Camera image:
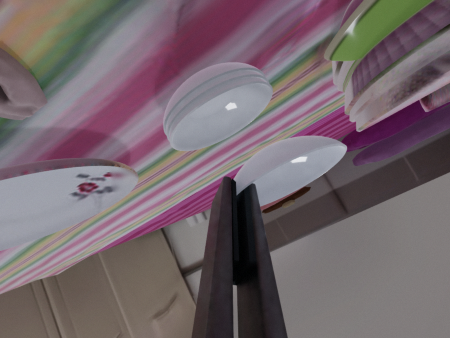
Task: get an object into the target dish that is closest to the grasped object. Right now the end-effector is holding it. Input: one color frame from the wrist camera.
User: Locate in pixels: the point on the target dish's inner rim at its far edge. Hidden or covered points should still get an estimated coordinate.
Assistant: (232, 134)
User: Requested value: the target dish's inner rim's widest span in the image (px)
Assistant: 110 px
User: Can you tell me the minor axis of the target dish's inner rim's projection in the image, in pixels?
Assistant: 40 px
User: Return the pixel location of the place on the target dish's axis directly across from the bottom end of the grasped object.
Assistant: (249, 169)
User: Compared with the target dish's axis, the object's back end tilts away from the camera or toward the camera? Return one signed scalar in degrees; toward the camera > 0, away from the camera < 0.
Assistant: 13
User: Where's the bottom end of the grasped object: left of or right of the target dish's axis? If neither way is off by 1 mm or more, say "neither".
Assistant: Right
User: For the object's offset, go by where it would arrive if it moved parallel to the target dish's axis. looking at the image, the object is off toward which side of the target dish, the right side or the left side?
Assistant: the right side
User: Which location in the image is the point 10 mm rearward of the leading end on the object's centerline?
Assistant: (278, 170)
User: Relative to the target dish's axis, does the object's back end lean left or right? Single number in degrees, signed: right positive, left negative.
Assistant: -1
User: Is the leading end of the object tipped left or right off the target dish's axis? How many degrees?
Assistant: Right, 1°
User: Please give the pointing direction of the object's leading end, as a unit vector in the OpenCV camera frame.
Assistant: [-0.39, -0.84, 0.38]
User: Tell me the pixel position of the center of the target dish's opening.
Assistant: (222, 121)
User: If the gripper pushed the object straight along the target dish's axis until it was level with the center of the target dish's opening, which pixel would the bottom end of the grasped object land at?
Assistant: (242, 108)
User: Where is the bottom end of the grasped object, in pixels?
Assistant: (270, 157)
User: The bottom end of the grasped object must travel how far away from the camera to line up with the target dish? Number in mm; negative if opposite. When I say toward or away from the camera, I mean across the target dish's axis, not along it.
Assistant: 1.5
